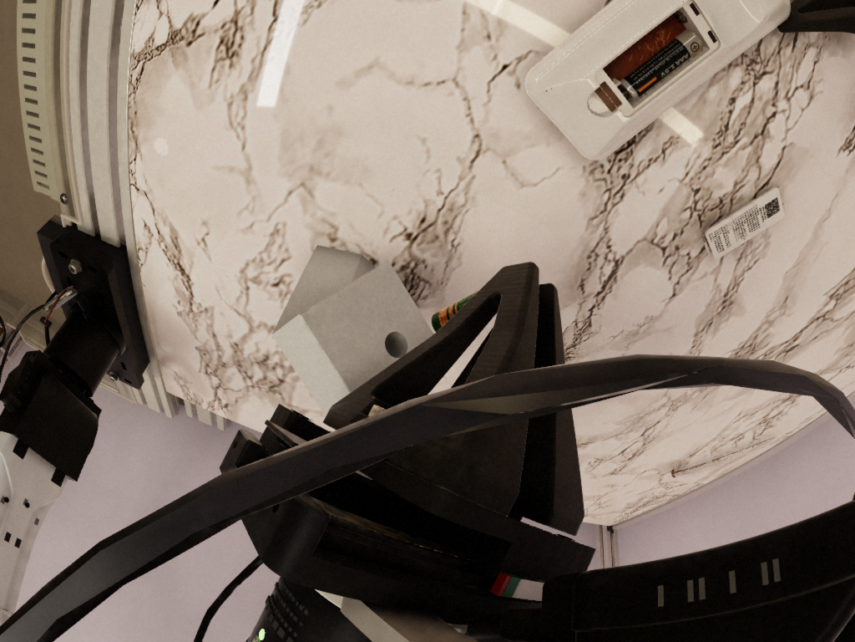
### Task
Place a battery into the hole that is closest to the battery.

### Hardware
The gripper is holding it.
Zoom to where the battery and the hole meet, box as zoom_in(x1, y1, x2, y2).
zoom_in(360, 270, 470, 380)
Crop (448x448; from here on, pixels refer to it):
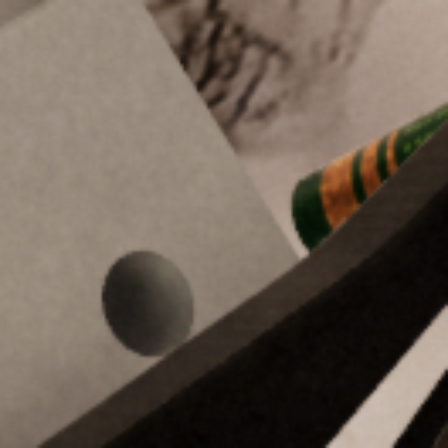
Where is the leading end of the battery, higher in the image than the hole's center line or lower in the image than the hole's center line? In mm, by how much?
Higher, 1.7 mm
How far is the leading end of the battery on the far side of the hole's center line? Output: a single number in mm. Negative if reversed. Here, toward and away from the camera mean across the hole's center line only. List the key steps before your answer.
Leading end at (319, 226), hole at (148, 303)
Gap along the axis ≈ 29.3 mm
Pushed straight in, it lands at (158, 284)
Its miss has a component of 15.1 px farther from the camera
Scale that way ≈ 7.44 px/mm
Offset = 15.1 / 7.44 = 2.0 mm
Answer: 2.0
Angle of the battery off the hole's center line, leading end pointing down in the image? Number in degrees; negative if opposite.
5
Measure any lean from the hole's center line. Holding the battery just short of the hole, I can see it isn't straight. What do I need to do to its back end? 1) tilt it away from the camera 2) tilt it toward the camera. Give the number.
2
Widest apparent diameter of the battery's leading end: 104 px
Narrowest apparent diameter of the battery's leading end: 64 px
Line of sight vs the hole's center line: 34°
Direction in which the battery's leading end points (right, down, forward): [-0.69, 0.35, 0.63]
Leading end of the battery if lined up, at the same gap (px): (310, 248)
